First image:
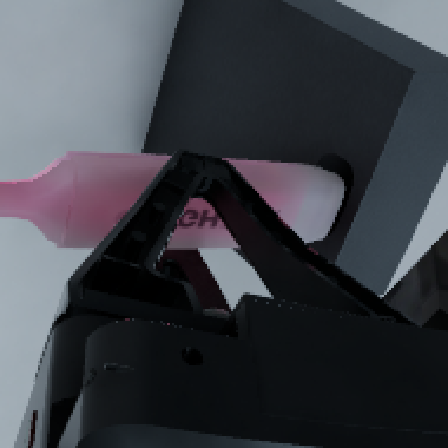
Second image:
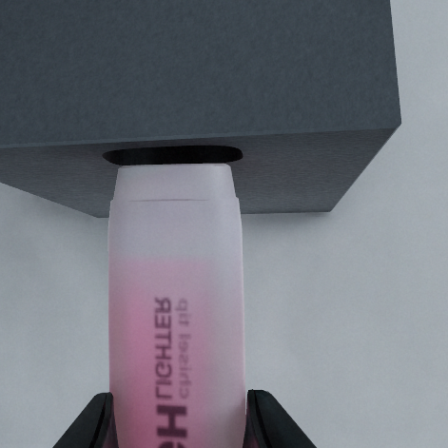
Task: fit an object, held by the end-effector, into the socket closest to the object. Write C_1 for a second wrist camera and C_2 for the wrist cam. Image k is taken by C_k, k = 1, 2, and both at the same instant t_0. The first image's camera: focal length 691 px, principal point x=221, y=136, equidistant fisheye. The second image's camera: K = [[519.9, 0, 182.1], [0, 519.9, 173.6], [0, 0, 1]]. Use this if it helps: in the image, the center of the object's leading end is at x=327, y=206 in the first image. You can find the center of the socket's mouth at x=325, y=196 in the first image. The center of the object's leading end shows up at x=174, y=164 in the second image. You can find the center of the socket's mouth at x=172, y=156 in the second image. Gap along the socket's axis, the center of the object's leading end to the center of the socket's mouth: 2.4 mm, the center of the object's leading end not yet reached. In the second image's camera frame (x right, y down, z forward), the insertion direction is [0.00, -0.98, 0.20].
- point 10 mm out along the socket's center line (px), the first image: x=303, y=200
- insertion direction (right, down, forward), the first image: [0.75, -0.04, 0.66]
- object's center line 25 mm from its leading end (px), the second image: x=176, y=302
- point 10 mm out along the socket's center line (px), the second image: x=172, y=209
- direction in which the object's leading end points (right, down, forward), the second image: [-0.02, -1.00, 0.01]
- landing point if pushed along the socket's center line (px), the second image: x=174, y=152
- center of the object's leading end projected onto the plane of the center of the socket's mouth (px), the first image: x=332, y=205
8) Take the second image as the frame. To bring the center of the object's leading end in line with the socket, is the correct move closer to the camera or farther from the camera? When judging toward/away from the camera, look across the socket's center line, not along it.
farther
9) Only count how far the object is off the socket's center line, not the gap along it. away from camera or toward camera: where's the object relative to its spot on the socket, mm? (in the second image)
toward camera, 3.6 mm
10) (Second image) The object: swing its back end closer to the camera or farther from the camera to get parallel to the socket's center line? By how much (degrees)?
11° closer
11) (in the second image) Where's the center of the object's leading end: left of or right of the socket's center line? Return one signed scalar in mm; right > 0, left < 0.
+0.3
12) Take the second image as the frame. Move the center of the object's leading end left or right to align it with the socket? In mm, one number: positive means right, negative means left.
-0.3
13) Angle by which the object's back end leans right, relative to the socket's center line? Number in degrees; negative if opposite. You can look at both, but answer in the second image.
+1
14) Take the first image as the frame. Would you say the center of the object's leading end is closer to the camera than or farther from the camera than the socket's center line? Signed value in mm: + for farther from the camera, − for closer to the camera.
-2.1
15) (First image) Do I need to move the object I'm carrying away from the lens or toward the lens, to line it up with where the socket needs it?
I need to move it away from the lens.
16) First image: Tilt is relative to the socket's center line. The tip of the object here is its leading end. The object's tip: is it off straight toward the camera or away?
Toward, by 8°.
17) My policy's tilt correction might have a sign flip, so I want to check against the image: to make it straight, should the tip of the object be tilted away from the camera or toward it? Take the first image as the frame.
The tip should be tilted away from the camera.
